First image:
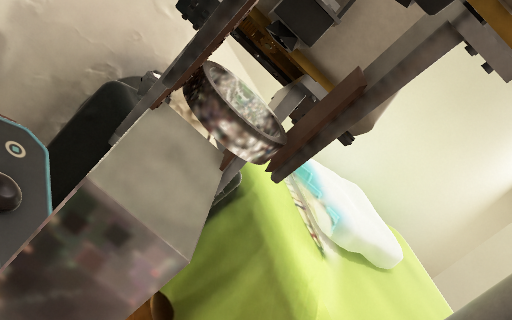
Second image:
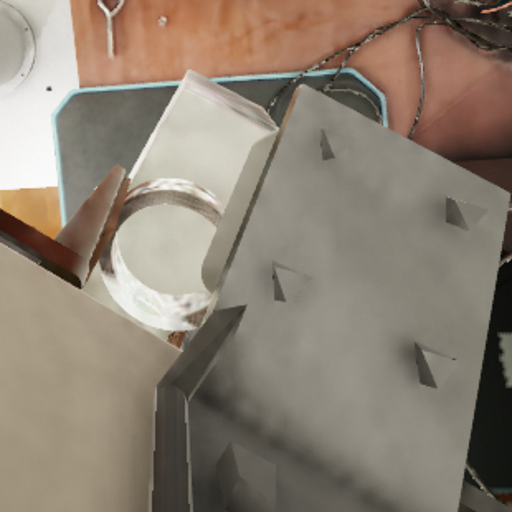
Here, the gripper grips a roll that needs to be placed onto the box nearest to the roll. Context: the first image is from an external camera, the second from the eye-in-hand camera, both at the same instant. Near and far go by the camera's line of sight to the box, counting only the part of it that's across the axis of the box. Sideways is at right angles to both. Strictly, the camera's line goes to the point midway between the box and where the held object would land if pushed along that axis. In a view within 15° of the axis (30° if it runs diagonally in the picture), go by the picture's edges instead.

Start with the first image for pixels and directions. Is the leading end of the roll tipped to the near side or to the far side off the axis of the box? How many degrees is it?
near side, 1°
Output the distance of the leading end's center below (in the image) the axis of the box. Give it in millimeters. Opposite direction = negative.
3.0
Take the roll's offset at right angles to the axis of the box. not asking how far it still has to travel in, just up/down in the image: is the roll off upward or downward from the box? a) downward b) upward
a
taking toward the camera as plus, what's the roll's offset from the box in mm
+5.6 mm
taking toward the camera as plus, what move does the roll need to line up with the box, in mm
-5.6 mm
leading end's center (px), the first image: (225, 122)
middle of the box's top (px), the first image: (173, 164)
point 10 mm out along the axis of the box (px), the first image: (189, 148)
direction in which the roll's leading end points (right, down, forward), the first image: [-0.68, 0.66, 0.31]
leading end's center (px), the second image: (171, 243)
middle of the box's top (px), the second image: (176, 220)
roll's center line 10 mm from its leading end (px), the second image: (169, 259)
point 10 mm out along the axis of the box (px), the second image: (174, 231)
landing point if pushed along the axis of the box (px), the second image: (178, 204)
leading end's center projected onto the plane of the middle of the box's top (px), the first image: (174, 173)
